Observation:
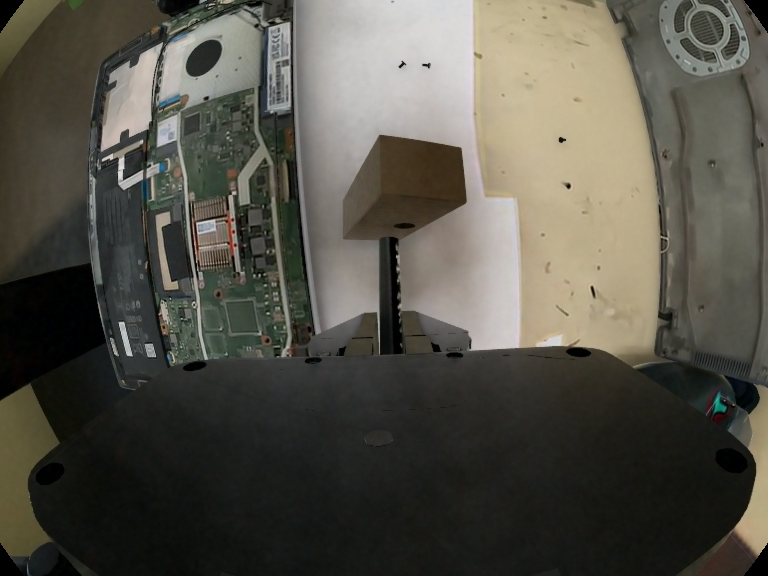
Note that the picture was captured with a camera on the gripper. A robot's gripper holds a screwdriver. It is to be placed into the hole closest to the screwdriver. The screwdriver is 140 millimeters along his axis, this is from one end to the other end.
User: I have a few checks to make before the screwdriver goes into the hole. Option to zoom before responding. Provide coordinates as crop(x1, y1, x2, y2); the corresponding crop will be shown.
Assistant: crop(330, 220, 440, 330)
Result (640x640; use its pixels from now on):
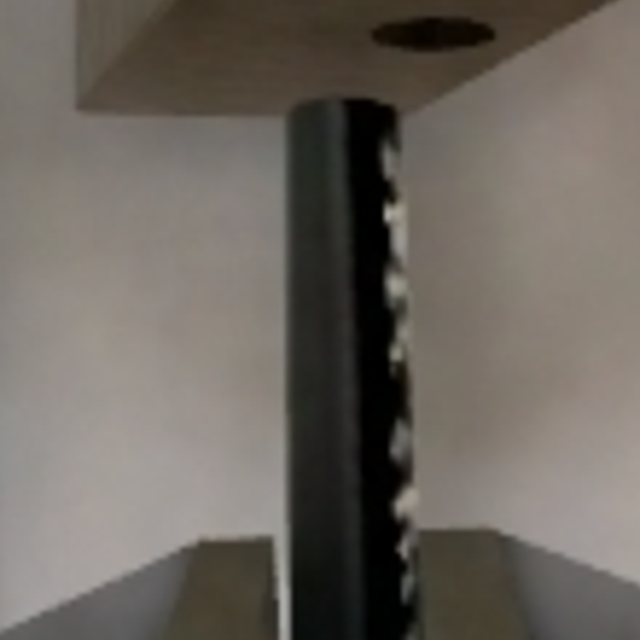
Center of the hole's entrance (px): (434, 34)
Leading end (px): (343, 115)
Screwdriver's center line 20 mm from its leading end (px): (350, 362)
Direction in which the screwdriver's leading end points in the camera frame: [-0.03, -0.99, 0.13]
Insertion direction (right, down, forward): [-0.02, -1.00, 0.04]
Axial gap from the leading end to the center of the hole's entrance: 6.1 mm
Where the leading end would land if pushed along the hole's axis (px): (341, 41)
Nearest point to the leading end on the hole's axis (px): (437, 109)
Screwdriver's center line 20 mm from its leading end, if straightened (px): (349, 364)

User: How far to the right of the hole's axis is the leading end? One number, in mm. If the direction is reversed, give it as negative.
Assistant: -7.5

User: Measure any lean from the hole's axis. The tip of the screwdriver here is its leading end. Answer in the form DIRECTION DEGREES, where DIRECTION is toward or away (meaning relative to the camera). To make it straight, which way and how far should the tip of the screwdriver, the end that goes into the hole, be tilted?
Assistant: toward 5

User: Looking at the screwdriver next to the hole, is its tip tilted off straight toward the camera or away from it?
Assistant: Its tip is tilted off away from the camera.

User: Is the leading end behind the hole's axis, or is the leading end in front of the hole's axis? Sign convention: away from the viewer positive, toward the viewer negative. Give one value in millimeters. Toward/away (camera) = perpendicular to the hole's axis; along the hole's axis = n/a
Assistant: 1.4
